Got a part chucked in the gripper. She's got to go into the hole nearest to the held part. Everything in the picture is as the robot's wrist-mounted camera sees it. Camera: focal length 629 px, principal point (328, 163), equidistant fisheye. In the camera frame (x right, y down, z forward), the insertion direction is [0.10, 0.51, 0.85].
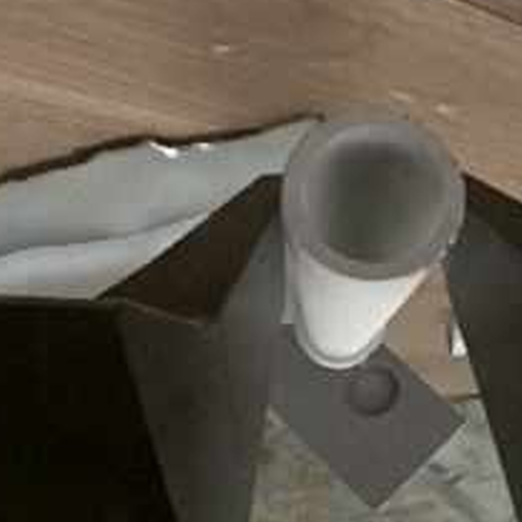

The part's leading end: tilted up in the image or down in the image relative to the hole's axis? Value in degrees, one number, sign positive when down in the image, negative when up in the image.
-10
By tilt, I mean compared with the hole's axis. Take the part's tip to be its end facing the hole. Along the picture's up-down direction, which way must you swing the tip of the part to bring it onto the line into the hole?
Downward
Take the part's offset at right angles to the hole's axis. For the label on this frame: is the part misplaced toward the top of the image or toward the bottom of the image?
Top
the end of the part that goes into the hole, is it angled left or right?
left
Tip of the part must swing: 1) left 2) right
2
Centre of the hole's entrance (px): (371, 388)
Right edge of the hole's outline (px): (400, 387)
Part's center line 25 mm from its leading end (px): (340, 321)
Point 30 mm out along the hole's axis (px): (369, 379)
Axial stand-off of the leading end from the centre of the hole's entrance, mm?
Can't tell exactly when looking along the axis: about 93 to 132 mm. A look from the side would help.
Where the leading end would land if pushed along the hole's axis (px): (356, 383)
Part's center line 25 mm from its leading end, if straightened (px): (332, 310)
